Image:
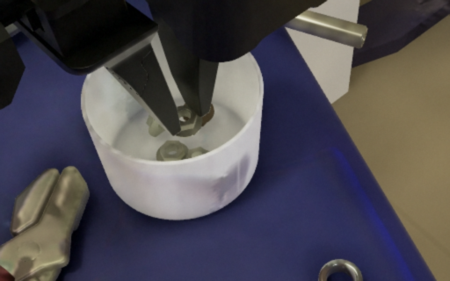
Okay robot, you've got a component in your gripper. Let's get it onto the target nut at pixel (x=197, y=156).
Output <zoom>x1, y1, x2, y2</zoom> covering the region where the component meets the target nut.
<zoom>120, 80, 230, 190</zoom>
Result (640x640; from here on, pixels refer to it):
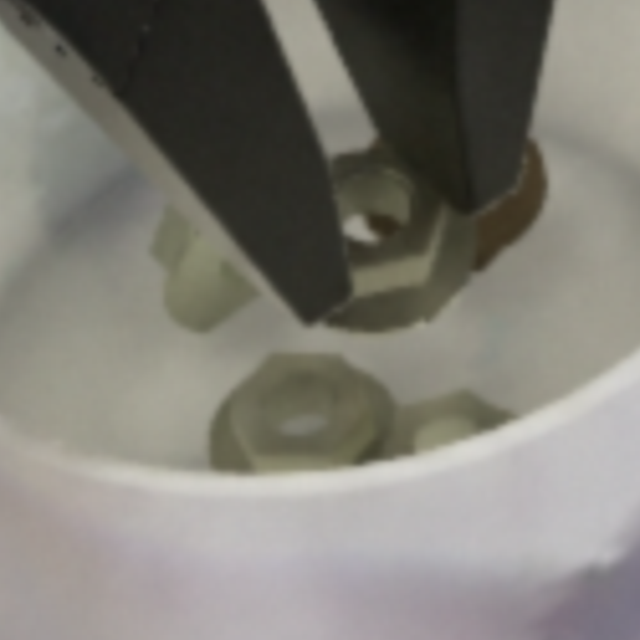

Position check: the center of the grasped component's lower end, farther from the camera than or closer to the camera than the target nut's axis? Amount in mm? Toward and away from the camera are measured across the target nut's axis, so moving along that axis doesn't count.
4.1 mm farther

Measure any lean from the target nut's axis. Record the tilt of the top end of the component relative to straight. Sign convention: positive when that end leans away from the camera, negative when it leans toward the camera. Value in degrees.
-8°

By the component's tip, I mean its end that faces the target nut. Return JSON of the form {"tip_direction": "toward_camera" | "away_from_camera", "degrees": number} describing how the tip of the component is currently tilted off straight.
{"tip_direction": "away_from_camera", "degrees": 8}

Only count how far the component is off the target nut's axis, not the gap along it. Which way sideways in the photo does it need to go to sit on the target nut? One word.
right

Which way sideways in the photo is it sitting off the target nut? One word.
left
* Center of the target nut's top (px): (448, 445)
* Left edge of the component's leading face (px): (267, 257)
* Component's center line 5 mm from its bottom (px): (371, 208)
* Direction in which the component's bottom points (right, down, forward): [-0.04, 0.47, 0.88]
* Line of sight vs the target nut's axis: 34°
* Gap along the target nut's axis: 18.6 mm
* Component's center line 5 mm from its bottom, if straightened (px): (365, 200)
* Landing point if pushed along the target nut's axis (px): (396, 403)
